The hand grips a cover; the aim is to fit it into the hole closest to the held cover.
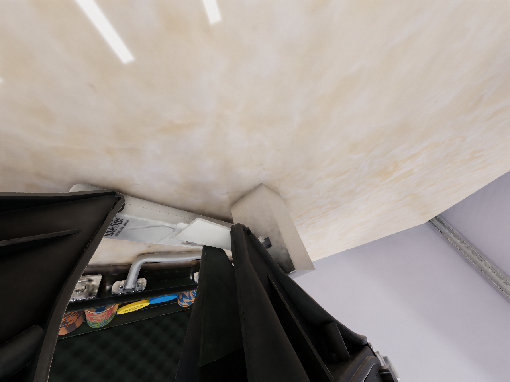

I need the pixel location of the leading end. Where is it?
(253, 245)

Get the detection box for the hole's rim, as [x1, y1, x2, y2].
[245, 236, 271, 259]

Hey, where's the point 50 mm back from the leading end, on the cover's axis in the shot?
(201, 230)

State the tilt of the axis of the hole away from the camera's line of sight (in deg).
39°

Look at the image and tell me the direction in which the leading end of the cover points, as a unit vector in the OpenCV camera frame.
[0.63, 0.41, 0.66]

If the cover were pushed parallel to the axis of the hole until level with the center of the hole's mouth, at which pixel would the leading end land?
(256, 245)

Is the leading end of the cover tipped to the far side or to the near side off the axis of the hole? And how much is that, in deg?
near side, 1°

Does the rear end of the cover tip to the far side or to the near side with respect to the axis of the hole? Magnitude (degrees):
far side, 1°

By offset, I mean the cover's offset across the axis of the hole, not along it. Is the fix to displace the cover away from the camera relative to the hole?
No

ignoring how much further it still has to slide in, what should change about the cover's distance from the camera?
make it closer

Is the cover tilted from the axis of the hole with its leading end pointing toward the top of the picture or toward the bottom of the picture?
down

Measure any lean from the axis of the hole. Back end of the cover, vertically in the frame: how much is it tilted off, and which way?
5°, up
